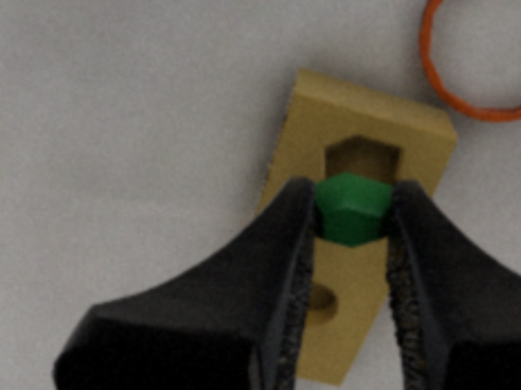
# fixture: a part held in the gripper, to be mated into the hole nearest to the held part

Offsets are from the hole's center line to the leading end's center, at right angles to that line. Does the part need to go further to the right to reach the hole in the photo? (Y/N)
Y

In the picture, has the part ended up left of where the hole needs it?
Yes

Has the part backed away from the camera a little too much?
No
